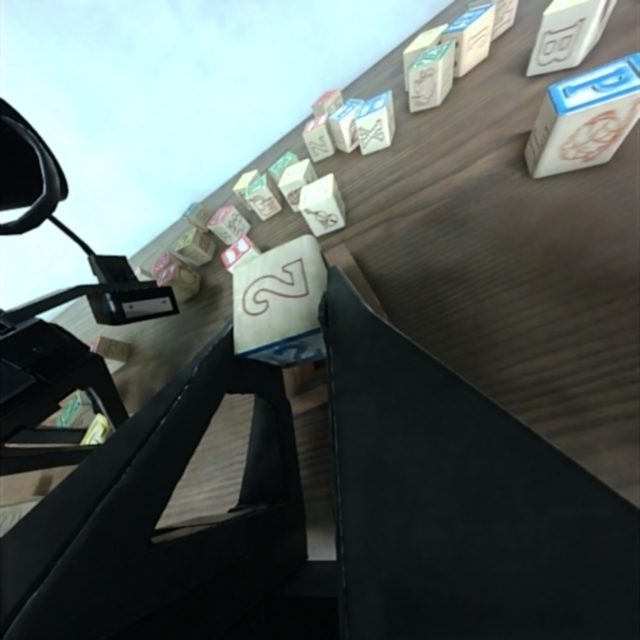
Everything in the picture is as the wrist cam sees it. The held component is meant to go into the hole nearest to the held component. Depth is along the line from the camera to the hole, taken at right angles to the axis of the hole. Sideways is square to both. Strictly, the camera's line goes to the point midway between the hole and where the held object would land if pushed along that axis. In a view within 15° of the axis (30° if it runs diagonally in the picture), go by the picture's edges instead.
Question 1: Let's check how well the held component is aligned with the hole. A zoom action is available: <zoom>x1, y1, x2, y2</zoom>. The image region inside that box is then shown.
<zoom>170, 190, 390, 410</zoom>
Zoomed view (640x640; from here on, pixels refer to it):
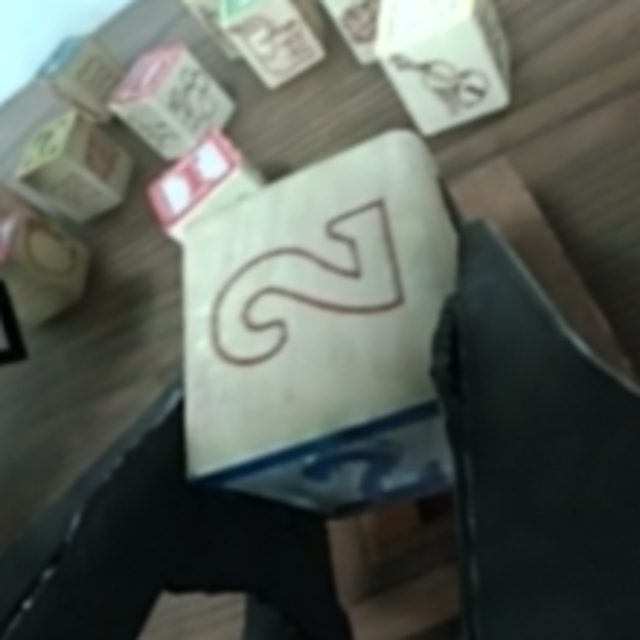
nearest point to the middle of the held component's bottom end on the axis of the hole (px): (397, 377)
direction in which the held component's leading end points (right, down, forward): [0.33, 0.34, 0.88]
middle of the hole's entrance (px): (440, 416)
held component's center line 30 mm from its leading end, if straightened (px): (276, 271)
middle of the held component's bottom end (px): (413, 392)

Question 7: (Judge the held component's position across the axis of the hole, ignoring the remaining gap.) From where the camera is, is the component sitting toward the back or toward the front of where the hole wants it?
front

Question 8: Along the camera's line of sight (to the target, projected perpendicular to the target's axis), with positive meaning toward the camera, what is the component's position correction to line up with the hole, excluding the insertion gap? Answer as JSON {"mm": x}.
{"mm": -4.1}

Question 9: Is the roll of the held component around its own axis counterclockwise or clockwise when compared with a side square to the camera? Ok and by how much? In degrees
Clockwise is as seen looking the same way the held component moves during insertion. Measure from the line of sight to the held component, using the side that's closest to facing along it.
clockwise, 34°

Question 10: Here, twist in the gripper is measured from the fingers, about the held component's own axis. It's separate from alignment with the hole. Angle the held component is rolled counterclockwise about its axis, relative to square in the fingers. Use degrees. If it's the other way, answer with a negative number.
0

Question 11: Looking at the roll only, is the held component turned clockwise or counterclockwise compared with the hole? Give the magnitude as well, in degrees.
clockwise, 8°

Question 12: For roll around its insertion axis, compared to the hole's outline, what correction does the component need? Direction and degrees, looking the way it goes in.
Counterclockwise 8°
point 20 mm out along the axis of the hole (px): (380, 363)

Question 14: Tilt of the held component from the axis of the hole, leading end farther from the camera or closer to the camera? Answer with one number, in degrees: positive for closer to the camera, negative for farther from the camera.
-9

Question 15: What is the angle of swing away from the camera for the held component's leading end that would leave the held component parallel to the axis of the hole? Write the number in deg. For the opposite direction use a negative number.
-9
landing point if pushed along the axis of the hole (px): (456, 429)

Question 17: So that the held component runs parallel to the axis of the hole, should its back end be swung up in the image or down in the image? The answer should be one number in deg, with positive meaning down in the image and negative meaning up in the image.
0
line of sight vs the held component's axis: 29°
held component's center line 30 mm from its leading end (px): (299, 292)
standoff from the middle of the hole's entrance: 15.3 mm
